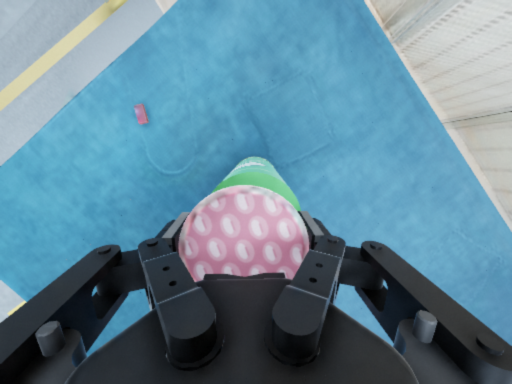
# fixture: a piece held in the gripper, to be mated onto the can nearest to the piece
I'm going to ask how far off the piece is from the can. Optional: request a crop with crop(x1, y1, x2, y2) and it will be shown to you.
crop(120, 90, 370, 340)
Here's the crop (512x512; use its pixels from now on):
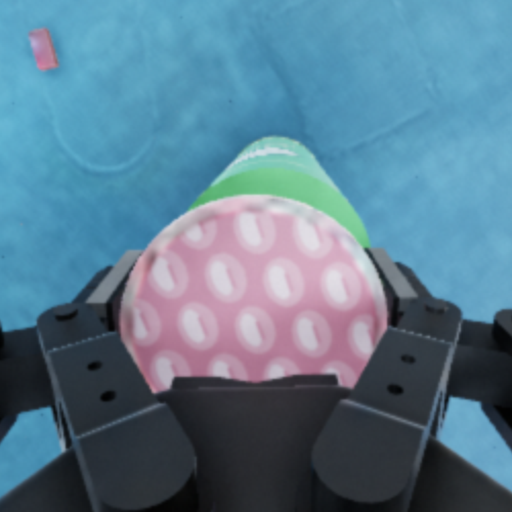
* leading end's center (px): (255, 323)
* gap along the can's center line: 32 mm
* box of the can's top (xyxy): [169, 168, 372, 363]
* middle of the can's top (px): (271, 269)
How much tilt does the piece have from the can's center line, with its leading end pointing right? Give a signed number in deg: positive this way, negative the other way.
-2
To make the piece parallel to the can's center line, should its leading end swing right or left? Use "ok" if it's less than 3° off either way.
ok
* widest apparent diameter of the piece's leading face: 261 px
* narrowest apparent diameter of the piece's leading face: 245 px
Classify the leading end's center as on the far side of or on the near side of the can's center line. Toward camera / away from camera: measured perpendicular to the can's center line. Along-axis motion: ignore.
far side
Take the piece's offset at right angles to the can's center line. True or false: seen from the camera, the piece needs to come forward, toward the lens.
True
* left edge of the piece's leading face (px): (123, 319)
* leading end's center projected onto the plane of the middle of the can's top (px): (258, 284)
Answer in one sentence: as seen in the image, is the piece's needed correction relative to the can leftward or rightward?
Its needed correction is rightward.
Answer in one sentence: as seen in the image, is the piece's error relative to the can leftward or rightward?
Its error is leftward.
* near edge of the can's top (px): (276, 167)
